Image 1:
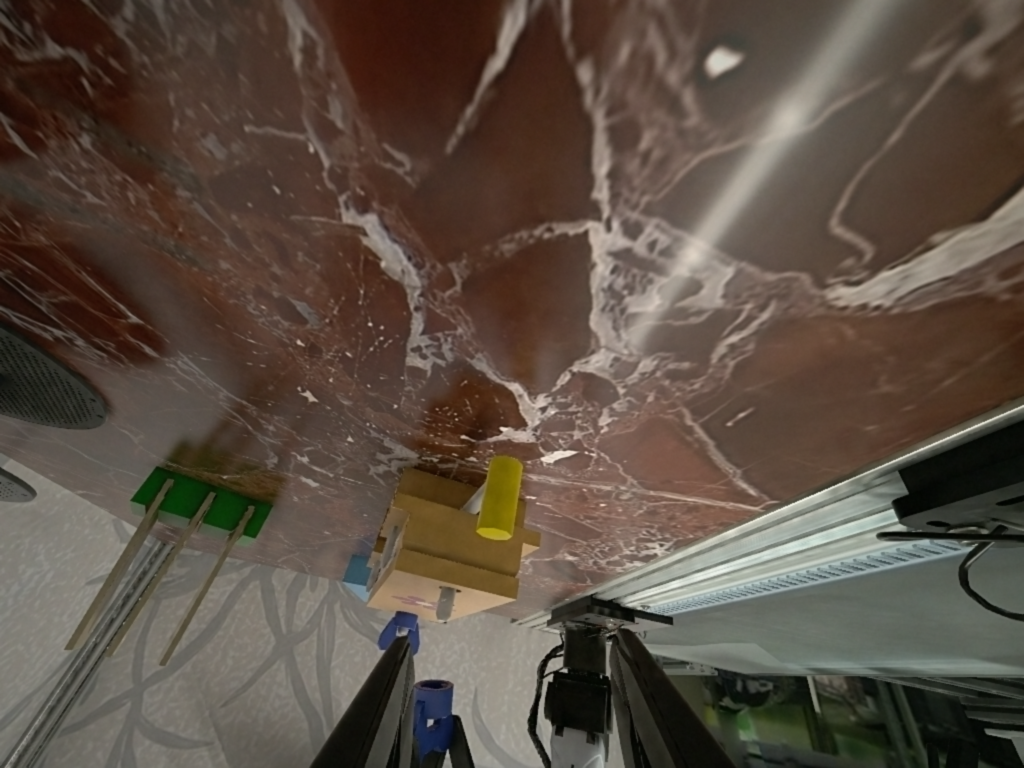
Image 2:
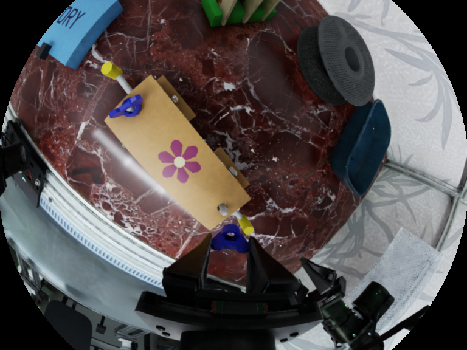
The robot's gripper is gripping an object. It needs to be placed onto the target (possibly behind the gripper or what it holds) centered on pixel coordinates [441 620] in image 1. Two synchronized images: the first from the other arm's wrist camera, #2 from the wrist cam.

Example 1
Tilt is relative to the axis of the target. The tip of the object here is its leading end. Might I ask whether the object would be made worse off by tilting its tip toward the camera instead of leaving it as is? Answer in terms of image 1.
Yes
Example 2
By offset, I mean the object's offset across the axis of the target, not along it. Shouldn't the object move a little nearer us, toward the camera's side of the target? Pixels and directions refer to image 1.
No
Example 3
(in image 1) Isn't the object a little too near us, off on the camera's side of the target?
Yes
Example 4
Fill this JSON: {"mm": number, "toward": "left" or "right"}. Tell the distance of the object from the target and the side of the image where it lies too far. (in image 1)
{"mm": 3.6, "toward": "right"}
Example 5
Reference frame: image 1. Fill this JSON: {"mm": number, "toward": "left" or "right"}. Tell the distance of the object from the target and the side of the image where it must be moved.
{"mm": 3.6, "toward": "left"}
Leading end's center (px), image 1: (434, 684)
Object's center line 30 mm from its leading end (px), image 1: (427, 755)
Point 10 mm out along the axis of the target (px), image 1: (437, 640)
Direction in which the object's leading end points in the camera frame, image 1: [0.04, -0.91, 0.41]
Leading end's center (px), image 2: (230, 231)
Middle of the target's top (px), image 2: (225, 214)
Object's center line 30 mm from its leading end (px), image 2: (230, 249)
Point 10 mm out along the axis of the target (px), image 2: (227, 218)
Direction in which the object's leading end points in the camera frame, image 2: [0.01, -0.30, 0.95]
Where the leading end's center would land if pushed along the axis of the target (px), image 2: (224, 216)
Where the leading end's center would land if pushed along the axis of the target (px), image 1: (447, 621)
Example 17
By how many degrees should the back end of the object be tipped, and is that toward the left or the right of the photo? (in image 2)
14°, toward the right.
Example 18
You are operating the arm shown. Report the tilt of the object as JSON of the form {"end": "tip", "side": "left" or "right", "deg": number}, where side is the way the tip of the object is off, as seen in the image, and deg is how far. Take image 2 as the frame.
{"end": "tip", "side": "right", "deg": 14}
